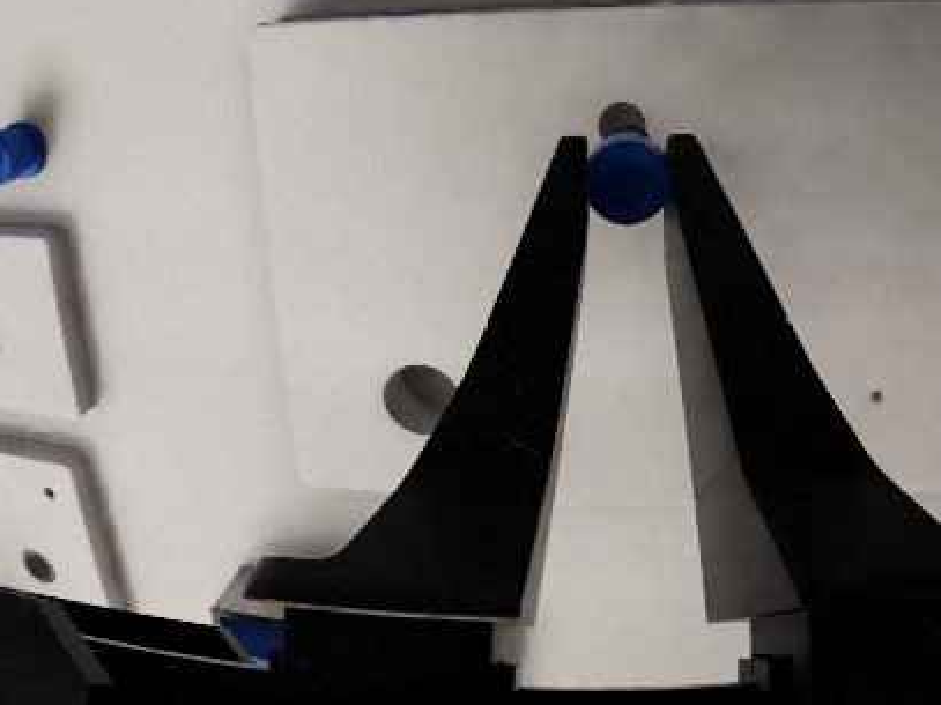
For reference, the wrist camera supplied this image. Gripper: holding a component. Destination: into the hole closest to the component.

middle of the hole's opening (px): [622, 125]
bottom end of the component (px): [630, 147]
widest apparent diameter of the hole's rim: 47 px
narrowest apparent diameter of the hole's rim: 46 px
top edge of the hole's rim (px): [623, 101]
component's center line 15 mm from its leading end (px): [628, 165]
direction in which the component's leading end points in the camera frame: [0.16, -0.16, 0.97]
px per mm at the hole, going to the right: 5.2
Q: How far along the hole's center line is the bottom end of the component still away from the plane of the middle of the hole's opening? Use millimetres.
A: Hard to tell when looking along the axis: probably 1 to 19 mm. A side view would help.
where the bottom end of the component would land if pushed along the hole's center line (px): [631, 135]
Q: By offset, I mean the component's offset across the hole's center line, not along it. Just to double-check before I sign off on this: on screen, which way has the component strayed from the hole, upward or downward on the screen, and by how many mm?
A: Downward, 2 mm
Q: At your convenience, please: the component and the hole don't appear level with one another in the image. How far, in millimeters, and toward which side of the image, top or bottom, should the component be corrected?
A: Toward the top, 2 mm
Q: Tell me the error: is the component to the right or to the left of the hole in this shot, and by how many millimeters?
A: To the right, 2 millimeters
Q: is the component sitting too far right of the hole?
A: yes
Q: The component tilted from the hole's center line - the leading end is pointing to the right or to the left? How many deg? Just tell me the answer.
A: left, 0.2 degrees
